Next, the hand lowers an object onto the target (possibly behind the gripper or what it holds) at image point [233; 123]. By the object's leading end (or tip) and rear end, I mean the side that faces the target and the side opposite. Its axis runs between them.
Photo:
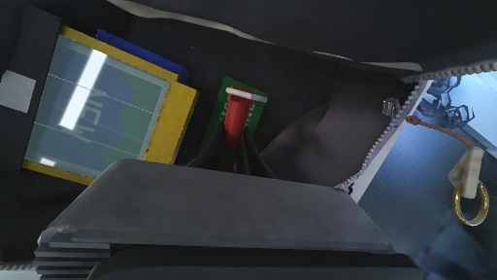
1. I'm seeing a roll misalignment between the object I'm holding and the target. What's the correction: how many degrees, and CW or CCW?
8° CW

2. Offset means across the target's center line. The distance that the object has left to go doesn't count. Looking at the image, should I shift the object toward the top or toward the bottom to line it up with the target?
Shift it toward the top of the image.

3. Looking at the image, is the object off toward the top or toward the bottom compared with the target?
It's off toward the bottom of the image.

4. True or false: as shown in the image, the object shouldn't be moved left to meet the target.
True

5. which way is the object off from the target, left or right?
left

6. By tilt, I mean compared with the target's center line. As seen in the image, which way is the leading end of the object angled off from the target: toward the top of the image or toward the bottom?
top

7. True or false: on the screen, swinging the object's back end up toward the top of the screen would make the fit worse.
False

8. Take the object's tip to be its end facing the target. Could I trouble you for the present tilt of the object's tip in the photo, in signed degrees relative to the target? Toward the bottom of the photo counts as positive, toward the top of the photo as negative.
-8°
